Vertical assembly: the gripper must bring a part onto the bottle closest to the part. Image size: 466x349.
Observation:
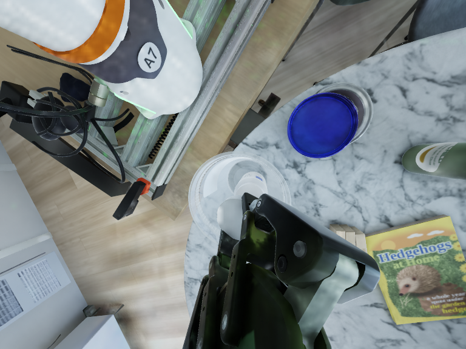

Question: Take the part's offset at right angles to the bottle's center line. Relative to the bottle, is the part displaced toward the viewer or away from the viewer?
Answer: Away from the viewer
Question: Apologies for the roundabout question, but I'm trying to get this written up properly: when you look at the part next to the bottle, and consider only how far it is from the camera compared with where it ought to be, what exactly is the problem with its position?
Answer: It's too far from the camera
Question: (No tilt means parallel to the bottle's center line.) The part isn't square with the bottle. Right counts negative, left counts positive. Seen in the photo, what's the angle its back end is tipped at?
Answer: 9.4°
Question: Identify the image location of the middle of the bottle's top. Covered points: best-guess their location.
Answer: (249, 198)
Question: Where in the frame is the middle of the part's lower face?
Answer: (240, 214)
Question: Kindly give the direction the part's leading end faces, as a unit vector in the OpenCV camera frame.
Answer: [0.36, -0.17, 0.92]
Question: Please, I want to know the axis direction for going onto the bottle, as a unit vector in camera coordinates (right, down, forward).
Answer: [0.19, -0.16, 0.97]
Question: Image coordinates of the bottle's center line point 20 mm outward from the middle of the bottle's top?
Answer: (248, 204)
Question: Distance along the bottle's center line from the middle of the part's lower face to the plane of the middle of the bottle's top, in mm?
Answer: Unclear from this far: roughly 20 to 41 mm. A closer look would settle it.
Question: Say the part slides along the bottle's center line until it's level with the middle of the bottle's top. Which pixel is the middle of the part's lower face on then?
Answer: (243, 203)
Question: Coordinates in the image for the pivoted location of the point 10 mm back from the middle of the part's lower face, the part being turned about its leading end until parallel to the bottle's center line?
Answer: (238, 218)
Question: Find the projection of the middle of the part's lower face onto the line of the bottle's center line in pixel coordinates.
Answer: (247, 209)
